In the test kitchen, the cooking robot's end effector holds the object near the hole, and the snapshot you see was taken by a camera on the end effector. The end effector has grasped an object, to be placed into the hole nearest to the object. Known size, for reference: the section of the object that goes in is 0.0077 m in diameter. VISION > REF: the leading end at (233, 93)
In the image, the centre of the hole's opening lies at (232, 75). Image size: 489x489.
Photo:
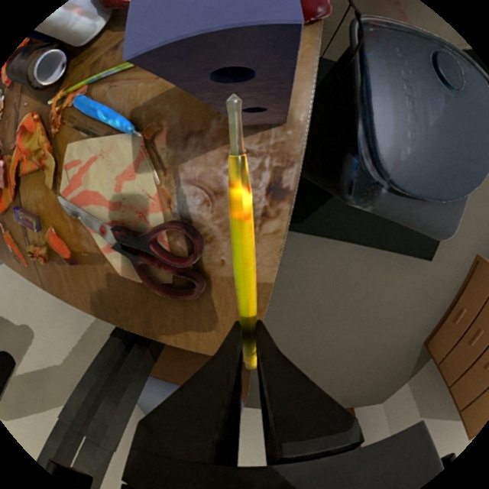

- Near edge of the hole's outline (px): (232, 66)
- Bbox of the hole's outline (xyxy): [208, 66, 256, 83]
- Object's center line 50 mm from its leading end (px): (243, 245)
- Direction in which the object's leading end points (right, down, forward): [-0.05, -0.84, -0.55]
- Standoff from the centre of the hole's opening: 4.6 mm
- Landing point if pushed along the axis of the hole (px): (232, 79)
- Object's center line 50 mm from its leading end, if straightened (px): (243, 257)
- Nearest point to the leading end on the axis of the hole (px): (233, 90)
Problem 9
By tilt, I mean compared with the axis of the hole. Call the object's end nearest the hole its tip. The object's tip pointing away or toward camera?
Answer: toward
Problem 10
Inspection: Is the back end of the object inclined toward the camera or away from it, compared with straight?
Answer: The back end is inclined 9° away from the camera.
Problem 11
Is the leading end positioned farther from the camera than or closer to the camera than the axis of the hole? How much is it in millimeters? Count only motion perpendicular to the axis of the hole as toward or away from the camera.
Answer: Farther, 2.8 mm
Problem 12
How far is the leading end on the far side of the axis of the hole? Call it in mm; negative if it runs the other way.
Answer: 2.8
